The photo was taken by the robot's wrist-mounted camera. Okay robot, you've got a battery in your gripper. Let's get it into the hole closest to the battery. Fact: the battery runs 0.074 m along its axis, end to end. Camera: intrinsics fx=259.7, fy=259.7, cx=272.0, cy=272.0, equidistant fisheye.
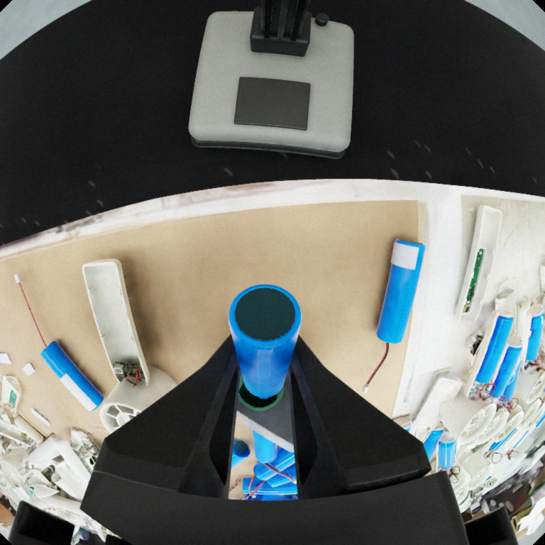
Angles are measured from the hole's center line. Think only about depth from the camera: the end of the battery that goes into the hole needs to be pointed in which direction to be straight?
Toward the camera
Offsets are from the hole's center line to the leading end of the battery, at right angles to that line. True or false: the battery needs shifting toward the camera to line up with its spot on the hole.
True
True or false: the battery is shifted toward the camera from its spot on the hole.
False
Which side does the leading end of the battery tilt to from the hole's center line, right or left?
right
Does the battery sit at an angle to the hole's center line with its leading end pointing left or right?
right
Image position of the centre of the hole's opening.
(259, 386)
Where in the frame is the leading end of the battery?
(264, 379)
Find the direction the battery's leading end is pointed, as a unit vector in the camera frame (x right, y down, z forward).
[-0.03, 0.62, 0.78]
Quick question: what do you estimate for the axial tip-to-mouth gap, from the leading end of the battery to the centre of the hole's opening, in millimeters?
1.4
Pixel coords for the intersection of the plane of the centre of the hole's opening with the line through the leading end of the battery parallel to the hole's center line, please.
(264, 380)
